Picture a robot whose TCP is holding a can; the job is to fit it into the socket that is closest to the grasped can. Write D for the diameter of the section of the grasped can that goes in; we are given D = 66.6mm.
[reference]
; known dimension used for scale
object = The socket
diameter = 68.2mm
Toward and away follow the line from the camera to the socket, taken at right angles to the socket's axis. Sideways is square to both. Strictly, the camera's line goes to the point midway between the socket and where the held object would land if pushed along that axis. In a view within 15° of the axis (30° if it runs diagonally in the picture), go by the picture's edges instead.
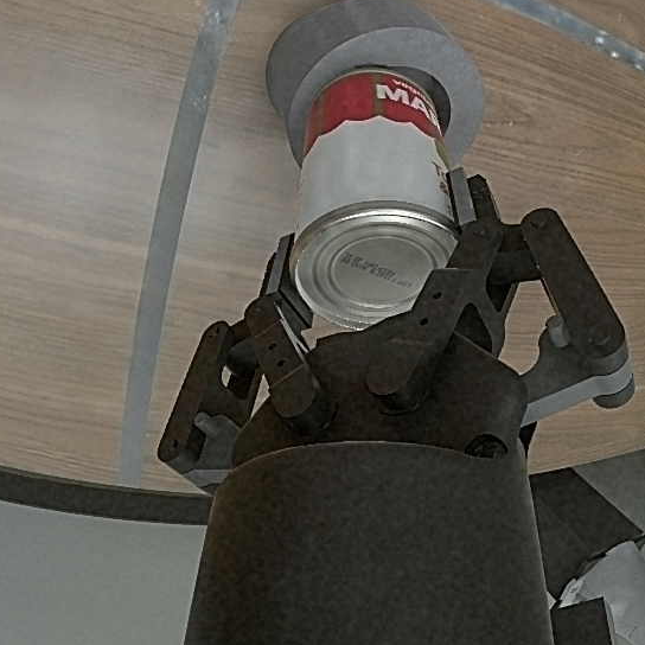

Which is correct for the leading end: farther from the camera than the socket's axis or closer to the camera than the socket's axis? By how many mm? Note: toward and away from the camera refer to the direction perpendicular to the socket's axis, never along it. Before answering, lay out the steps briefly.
Leading end at (371, 125), socket at (390, 122)
Gap along the axis ≈ 7.8 mm
Pushed straight in, it lands at (368, 117)
Its miss has a component of 14.5 px closer to the camera
Scale that way ≈ 1.54 px/mm
Offset = 14.5 / 1.54 = 9.4 mm
Answer: 9.4 mm closer
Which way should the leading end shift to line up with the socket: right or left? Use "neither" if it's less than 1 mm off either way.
right
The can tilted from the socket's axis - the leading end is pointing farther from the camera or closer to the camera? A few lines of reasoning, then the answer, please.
Leading end at (371, 125)
50 mm back along its center line: (376, 188)
If it were straight, that would be at (399, 188)
The difference has a component of 8.2 px closer to the camera
At about 1.68 px/mm, that's 8.2 / 1.68 = 4.9 mm
Its tail end leans asin(4.9 / 50) = 6° that way, so its leading end points farther from the camera
Answer: farther
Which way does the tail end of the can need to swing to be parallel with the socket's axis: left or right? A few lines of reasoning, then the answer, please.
Leading end at (371, 125)
50 mm back along its center line: (376, 188)
If it were straight, that would be at (399, 188)
The difference has a component of 21.1 px left
At about 2.31 px/mm, that's 21.1 / 2.31 = 9.1 mm
Its tail end leans asin(9.1 / 50) = 10° that way, so its leading end points right
Answer: right
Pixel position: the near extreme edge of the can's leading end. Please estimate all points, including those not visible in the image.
(346, 71)
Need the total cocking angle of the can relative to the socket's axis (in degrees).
12
